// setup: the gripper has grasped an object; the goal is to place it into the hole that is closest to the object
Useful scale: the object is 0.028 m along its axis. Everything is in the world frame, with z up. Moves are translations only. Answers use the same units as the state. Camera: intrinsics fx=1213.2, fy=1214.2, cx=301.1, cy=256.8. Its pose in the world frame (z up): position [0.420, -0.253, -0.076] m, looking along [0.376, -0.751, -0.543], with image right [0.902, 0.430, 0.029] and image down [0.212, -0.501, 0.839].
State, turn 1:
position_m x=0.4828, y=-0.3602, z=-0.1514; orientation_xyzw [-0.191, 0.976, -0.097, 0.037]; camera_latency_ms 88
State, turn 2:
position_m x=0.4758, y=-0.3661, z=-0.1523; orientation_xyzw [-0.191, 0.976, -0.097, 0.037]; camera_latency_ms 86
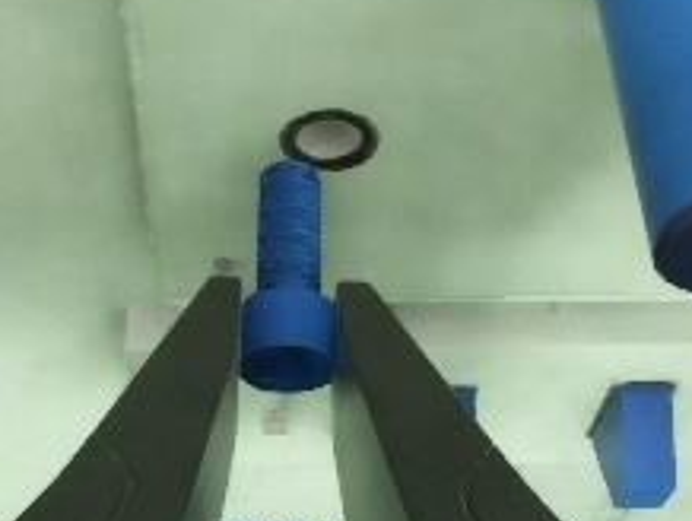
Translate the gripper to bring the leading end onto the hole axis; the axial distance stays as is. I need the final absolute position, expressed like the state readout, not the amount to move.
x=0.4786, y=-0.3603, z=-0.1523
